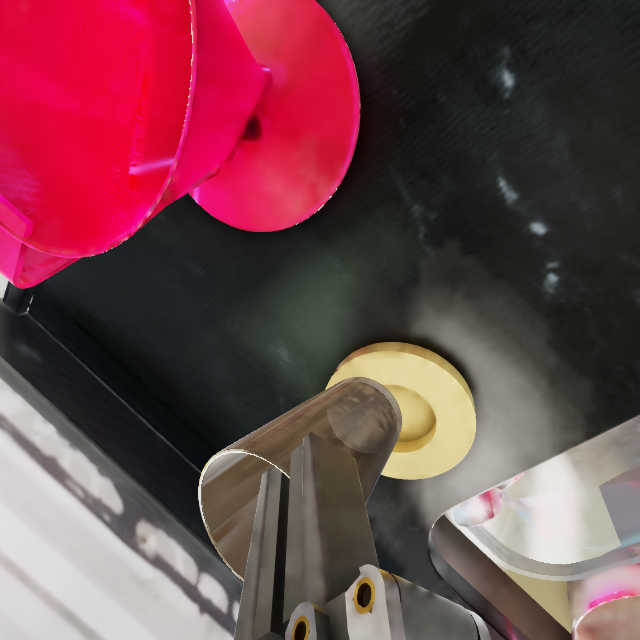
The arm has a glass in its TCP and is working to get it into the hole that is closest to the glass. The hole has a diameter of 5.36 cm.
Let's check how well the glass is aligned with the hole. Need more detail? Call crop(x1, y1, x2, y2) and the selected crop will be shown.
crop(260, 290, 490, 520)
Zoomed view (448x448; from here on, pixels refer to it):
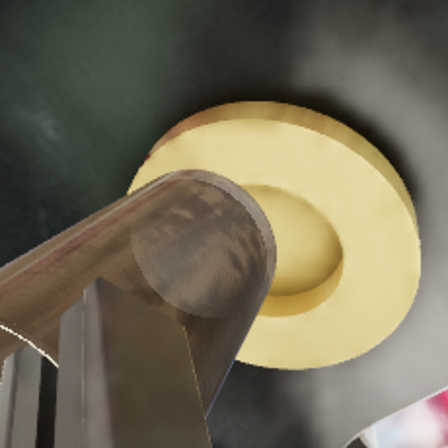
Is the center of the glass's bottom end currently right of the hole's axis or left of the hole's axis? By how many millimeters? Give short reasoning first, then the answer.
Leading end at (203,240), hole at (261,252)
Gap along the axis ≈ 8.6 mm
Pushed straight in, it lands at (208,225)
Its miss has a component of 58.2 px left
Scale that way ≈ 2.99 px/mm
Offset = 58.2 / 2.99 = 19.5 mm
So: Left, 19.5 mm
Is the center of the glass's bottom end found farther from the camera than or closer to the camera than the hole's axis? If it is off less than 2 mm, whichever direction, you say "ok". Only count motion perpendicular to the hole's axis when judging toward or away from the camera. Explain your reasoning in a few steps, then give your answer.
Leading end at (203,240), hole at (261,252)
Gap along the axis ≈ 8.6 mm
Pushed straight in, it lands at (208,225)
Its miss has a component of 9.0 px closer to the camera
Scale that way ≈ 2.39 px/mm
Offset = 9.0 / 2.39 = 3.8 mm
So: Closer
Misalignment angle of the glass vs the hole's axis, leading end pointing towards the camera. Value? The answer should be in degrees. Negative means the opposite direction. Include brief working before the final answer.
Leading end at (203,240)
30 mm back along its center line: (166,280)
If it were straight, that would be at (183,298)
The difference has a component of 9.4 px closer to the camera
At about 2.62 px/mm, that's 9.4 / 2.62 = 3.6 mm
Its rear end leans asin(3.6 / 30) = 7° that way, so its leading end points farther from the camera
So: -7
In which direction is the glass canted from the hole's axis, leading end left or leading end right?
Right
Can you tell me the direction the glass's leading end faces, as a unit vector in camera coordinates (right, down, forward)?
[0.48, -0.18, 0.86]
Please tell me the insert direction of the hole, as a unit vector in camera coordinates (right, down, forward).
[0.31, -0.36, 0.88]
